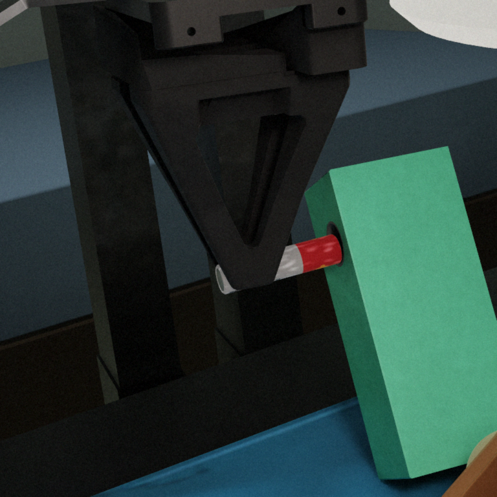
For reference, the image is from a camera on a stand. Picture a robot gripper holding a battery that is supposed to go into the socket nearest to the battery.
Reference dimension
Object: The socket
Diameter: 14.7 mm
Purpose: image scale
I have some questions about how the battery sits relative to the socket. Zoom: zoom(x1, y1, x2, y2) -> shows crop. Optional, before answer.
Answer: zoom(270, 180, 390, 300)
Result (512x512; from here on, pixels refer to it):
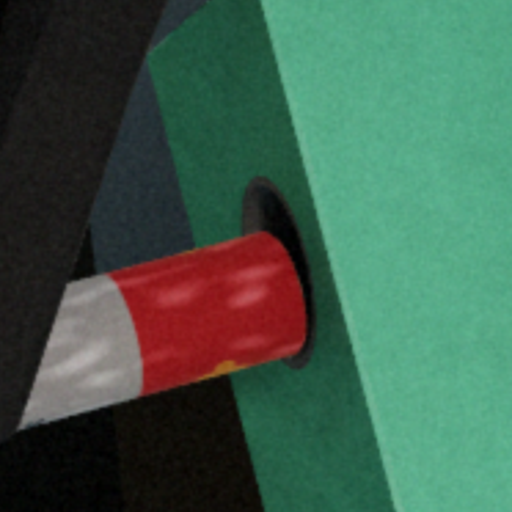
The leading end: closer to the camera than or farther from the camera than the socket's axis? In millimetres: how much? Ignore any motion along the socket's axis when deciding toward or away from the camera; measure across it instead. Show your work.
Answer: Leading end at [296, 288], socket at [278, 273]
Gap along the axis ≈ 0.5 mm
Pushed straight in, it lands at [302, 286]
Its miss has a component of 20.7 px closer to the camera
Scale that way ≈ 3.95 px/mm
Offset = 20.7 / 3.95 = 5.2 mm
=> 5.2 mm closer
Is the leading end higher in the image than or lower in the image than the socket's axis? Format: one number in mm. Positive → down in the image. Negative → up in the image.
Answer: 1.5
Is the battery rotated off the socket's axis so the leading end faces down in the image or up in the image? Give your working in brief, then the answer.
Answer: Leading end at [296, 288]
20 mm back along its center line: [67, 350]
If it were straight, that would be at [66, 338]
The difference has a component of 11.8 px down in the image
At about 12.37 px/mm, that's 11.8 / 12.37 = 1.0 mm
Its tail end leans asin(1.0 / 20) = 3° that way, so its leading end points up in the image
=> Up
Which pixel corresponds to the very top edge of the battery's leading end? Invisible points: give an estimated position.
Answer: [279, 227]
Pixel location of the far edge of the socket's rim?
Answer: [250, 279]
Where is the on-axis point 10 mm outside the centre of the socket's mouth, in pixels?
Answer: [165, 297]
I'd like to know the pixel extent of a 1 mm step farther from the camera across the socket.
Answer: 3.9
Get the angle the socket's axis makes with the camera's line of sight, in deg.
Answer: 71
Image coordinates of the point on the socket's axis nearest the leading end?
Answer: [271, 274]
